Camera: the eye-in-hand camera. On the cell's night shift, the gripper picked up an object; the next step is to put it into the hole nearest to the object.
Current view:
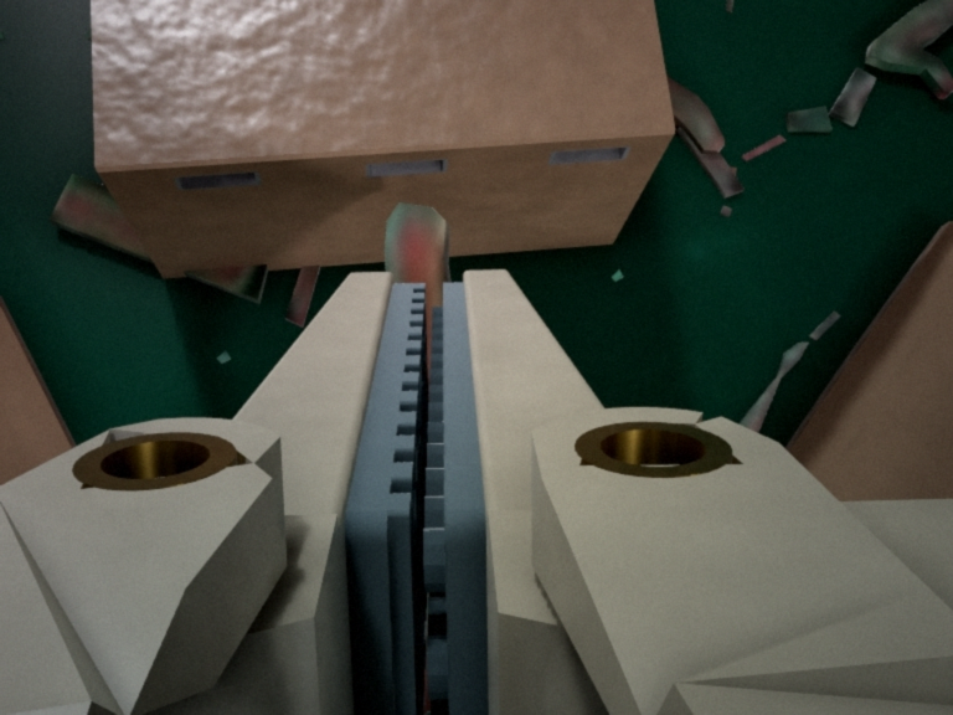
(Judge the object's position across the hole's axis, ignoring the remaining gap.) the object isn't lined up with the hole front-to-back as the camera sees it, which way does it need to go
back, away from the camera
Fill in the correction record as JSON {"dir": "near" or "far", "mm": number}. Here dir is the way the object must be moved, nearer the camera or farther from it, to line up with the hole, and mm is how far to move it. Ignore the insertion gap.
{"dir": "far", "mm": 2.7}
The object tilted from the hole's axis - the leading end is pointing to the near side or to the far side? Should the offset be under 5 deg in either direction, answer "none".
none
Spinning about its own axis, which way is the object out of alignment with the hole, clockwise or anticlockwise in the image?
It's out anticlockwise.
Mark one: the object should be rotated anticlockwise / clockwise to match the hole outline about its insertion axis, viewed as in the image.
clockwise
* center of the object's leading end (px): [413, 203]
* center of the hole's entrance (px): [406, 168]
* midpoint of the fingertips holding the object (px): [430, 382]
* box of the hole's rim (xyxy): [370, 159, 443, 176]
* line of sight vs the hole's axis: 66 deg
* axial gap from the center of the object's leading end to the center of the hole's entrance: 5.3 mm
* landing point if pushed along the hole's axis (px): [408, 157]
